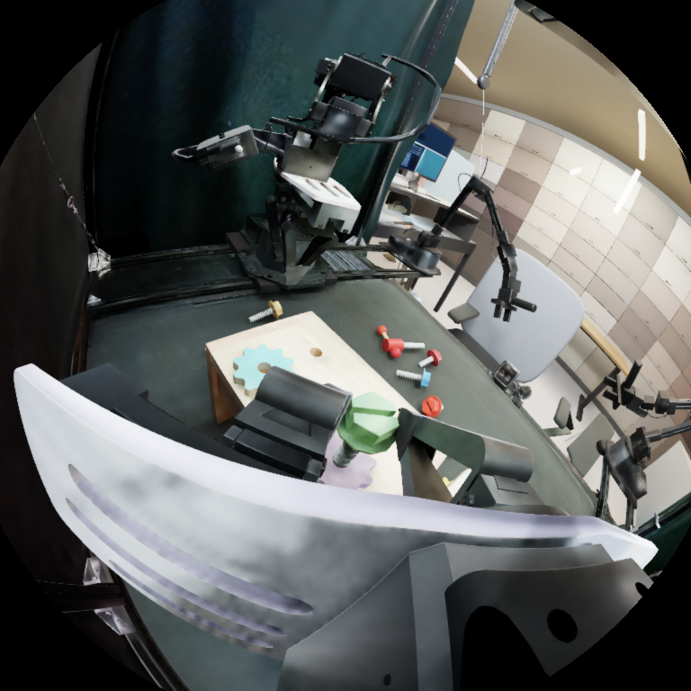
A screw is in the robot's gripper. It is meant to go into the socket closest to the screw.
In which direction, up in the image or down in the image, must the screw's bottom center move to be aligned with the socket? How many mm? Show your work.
Bottom at (340, 459), socket at (341, 460)
Gap along the axis ≈ 5.8 mm
Pushed straight in, it lands at (338, 462)
Its miss has a component of 2.7 px down in the image
Scale that way ≈ 1.31 px/mm
Offset = 2.7 / 1.31 = 2.1 mm
Answer: up, 2.1 mm
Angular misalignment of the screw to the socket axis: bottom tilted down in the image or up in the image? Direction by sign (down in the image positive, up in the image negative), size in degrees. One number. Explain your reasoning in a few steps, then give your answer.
Bottom at (340, 459)
50 mm back along its center line: (368, 420)
If it were straight, that would be at (369, 421)
The difference has a component of 1.2 px up in the image
At about 1.62 px/mm, that's 1.2 / 1.62 = 0.7 mm
Its rear end leans asin(0.7 / 50) = 1° that way, so its bottom points down in the image
Answer: 1
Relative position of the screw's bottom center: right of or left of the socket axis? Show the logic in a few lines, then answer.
Bottom at (340, 459), socket at (341, 460)
Gap along the axis ≈ 5.8 mm
Pushed straight in, it lands at (338, 462)
Its miss has a component of 2.8 px left
Scale that way ≈ 1.42 px/mm
Offset = 2.8 / 1.42 = 2.0 mm
Answer: left
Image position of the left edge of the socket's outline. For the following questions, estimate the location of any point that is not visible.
(332, 458)
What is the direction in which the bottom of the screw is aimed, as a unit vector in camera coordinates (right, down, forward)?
[-0.30, 0.72, 0.62]
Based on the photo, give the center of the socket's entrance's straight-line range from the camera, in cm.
18.8 cm
